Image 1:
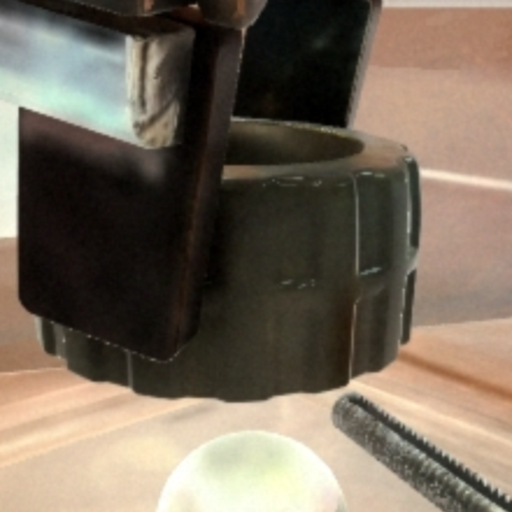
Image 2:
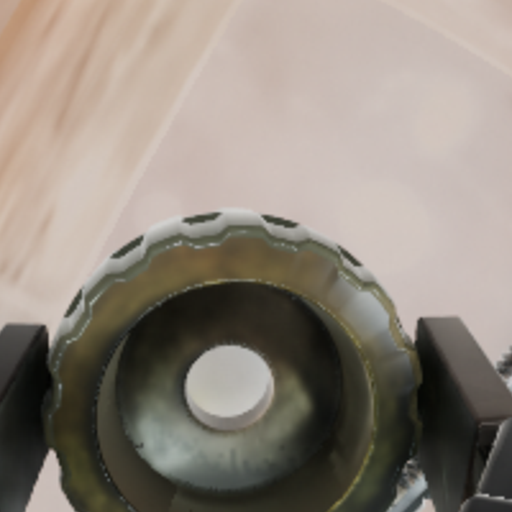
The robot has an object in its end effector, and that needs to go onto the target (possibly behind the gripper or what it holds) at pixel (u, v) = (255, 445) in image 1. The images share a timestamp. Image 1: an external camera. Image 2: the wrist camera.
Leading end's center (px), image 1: (228, 324)
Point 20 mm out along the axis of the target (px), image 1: (258, 343)
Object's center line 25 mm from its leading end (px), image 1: (227, 170)
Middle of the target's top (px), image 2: (225, 371)
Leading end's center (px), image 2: (226, 375)
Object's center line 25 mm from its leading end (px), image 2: (234, 413)
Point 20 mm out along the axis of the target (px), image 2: (231, 397)
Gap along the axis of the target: 22.8 mm
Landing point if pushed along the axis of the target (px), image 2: (220, 348)
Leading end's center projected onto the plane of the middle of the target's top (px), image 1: (227, 442)
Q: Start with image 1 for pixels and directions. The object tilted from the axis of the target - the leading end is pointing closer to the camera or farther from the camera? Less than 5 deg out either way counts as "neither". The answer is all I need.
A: neither
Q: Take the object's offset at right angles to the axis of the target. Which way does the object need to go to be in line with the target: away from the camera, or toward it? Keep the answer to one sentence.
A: It needs to go toward the camera.
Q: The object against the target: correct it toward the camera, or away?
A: toward the camera
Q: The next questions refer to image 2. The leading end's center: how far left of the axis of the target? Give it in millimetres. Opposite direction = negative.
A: 1.1
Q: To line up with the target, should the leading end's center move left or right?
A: Right
